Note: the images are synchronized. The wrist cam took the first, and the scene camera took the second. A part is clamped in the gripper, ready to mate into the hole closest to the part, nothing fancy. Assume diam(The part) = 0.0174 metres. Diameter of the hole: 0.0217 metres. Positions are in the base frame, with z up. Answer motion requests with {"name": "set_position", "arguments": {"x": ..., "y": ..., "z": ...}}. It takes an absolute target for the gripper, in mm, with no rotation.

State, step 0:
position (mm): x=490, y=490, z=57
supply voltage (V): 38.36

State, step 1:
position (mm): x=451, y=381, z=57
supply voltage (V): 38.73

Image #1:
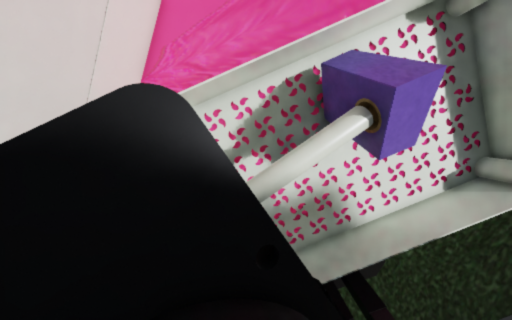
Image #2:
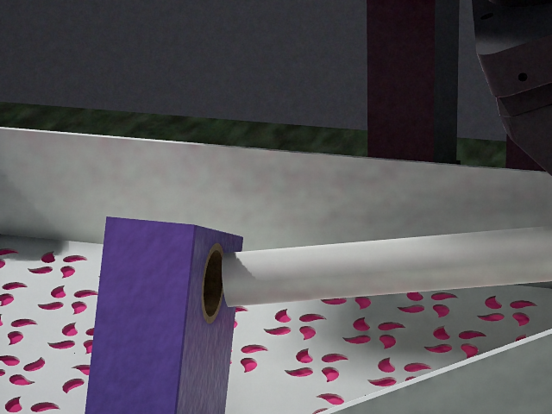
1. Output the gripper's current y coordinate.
381 mm
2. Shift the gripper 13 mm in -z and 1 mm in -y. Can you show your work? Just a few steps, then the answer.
Now at x=451, y=381, z=57
Move by x=0, y=-1, z=-13
x: 451 + 0 = 451
y: 381 - 1 = 380
z: 57 - 13 = 44
Answer: {"name": "set_position", "arguments": {"x": 451, "y": 380, "z": 44}}
